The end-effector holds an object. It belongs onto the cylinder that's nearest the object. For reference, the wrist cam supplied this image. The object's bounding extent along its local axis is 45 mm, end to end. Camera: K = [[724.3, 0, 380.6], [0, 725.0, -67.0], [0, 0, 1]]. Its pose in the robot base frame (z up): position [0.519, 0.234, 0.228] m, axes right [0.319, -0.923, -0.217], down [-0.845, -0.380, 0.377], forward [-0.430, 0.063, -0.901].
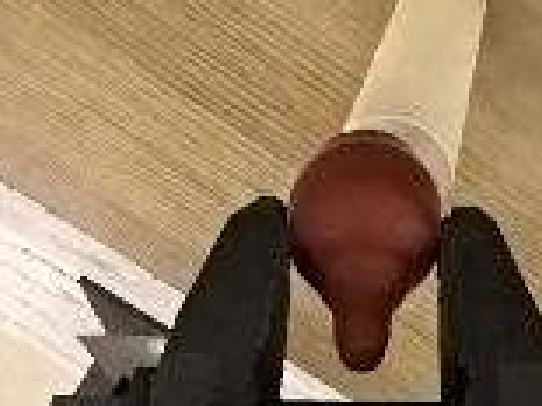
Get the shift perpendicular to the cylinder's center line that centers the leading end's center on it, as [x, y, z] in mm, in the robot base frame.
[-6.2, -6.1, 0.0]
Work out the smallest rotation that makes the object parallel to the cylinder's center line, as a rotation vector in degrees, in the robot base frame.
[-12, -4, 0]
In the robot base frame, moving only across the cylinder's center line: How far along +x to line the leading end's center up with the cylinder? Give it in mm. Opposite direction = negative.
-6.2
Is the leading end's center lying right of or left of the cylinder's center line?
Left
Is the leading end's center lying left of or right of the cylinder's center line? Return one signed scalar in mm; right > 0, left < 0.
-5.6
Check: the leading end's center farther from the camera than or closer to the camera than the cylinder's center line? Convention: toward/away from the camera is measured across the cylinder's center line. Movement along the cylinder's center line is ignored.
Closer
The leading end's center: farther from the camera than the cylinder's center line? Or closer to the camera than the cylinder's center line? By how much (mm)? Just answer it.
6.7 mm closer
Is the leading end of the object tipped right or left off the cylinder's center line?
Left
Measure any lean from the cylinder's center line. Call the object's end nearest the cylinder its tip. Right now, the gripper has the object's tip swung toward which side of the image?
Left
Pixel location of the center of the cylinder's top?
(392, 168)
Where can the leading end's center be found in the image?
(365, 174)
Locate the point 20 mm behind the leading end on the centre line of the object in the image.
(364, 244)
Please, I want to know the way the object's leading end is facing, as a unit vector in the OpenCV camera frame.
[0.00, -0.39, 0.92]
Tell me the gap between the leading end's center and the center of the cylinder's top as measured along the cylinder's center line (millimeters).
12.4
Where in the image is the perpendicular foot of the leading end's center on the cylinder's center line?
(382, 204)
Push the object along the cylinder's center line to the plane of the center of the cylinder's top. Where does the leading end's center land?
(378, 139)
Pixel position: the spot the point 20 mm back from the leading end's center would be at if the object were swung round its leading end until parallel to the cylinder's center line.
(342, 241)
